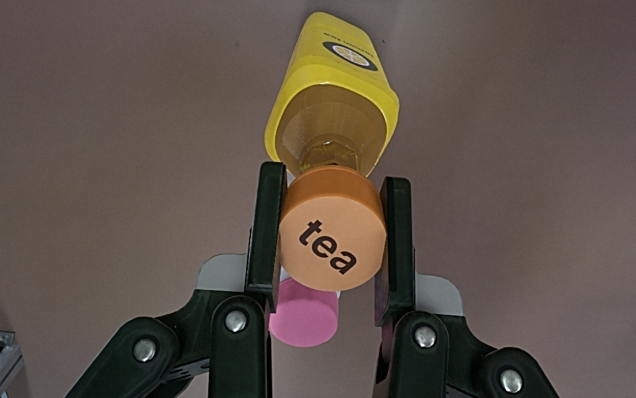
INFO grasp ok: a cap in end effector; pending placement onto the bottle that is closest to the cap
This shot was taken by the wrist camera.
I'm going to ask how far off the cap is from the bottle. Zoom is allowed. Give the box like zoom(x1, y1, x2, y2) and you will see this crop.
zoom(170, 10, 470, 310)
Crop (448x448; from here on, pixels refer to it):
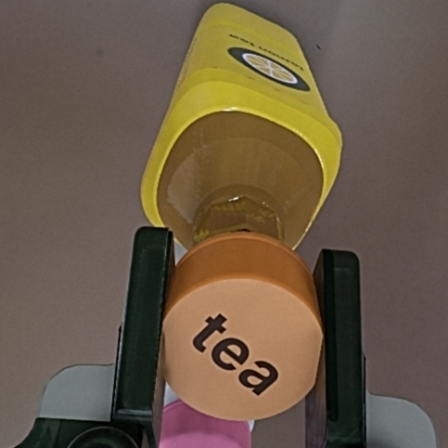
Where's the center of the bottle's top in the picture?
(239, 266)
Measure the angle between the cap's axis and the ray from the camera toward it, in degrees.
28
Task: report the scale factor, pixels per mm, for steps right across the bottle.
3.8
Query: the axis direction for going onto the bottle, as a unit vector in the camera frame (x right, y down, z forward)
[0.02, -0.53, 0.85]
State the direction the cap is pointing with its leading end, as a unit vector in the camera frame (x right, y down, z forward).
[0.04, -0.45, 0.89]
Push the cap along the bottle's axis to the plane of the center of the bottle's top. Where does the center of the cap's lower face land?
(240, 222)
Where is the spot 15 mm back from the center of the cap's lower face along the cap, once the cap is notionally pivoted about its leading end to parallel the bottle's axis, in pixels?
(241, 343)
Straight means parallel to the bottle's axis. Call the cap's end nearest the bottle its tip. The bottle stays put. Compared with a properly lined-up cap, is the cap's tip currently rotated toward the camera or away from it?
The tip is rotated 5° away from the camera.
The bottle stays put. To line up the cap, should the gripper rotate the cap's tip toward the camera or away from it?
Rotate the tip 5° toward the camera.
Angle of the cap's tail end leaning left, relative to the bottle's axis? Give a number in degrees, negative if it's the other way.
1
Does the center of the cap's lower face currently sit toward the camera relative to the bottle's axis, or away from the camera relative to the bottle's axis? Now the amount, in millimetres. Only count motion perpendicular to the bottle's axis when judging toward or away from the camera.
13 mm toward
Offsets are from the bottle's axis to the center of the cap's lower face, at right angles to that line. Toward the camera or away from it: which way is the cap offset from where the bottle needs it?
Toward
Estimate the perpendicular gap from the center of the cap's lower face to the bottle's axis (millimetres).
13
